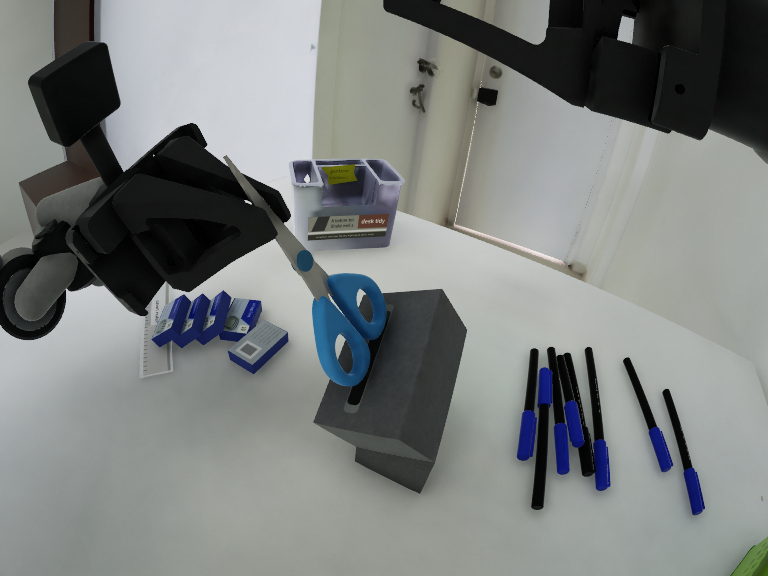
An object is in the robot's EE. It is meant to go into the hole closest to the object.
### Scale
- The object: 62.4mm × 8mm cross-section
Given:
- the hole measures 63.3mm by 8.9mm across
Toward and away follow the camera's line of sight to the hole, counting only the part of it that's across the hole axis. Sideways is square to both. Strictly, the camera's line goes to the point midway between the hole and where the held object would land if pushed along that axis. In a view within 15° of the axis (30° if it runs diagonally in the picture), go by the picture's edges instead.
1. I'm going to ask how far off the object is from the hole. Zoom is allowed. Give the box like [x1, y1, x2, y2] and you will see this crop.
[90, 130, 480, 520]
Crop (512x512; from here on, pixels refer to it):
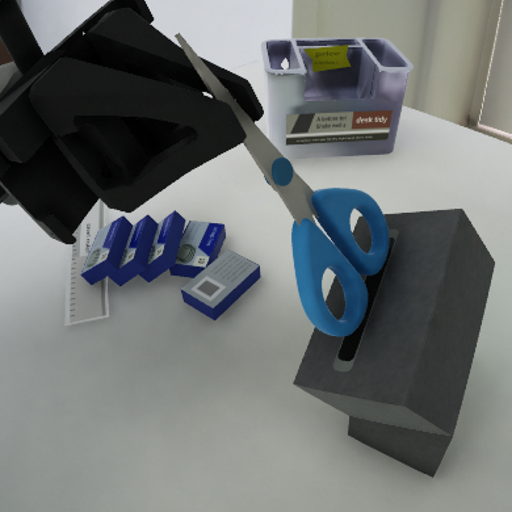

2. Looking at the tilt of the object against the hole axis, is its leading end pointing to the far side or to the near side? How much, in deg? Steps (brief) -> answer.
If it were straight, the object would be seen about 45° from end-on
It's seen about 44° from end-on
Its tail end leans 45 - 44 = 1° to the near side, so its leading end points to the far side
=> far side, 1 degree

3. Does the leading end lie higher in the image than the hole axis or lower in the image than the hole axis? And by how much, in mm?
higher, 3.3 mm

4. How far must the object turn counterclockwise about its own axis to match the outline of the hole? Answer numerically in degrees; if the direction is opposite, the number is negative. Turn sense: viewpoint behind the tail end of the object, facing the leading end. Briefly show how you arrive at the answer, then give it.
Across its leading end, its midline runs from (353, 330) to (384, 249)
Matched to the hole, that would run from (353, 329) to (385, 249)
So it's rolled about 0°
=> 0
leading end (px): (369, 287)
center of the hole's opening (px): (367, 295)
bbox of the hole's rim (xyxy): [339, 237, 393, 360]
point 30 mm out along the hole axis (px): (330, 260)
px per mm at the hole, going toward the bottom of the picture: 2.2
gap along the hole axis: 3.9 mm
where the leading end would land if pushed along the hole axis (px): (374, 292)
